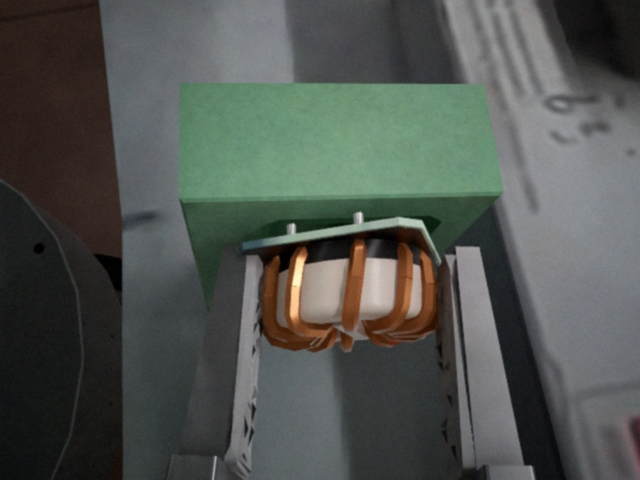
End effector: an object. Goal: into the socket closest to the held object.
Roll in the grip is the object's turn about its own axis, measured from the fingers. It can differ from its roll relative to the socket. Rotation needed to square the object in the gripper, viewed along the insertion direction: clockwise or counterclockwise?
Clockwise
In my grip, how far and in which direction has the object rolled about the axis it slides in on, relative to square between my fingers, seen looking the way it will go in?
16° counterclockwise
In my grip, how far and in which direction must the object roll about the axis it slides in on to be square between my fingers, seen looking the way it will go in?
16° clockwise
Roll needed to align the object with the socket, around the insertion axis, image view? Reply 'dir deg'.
cw 25
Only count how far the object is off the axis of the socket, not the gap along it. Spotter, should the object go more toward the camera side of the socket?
No
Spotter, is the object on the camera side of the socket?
Yes
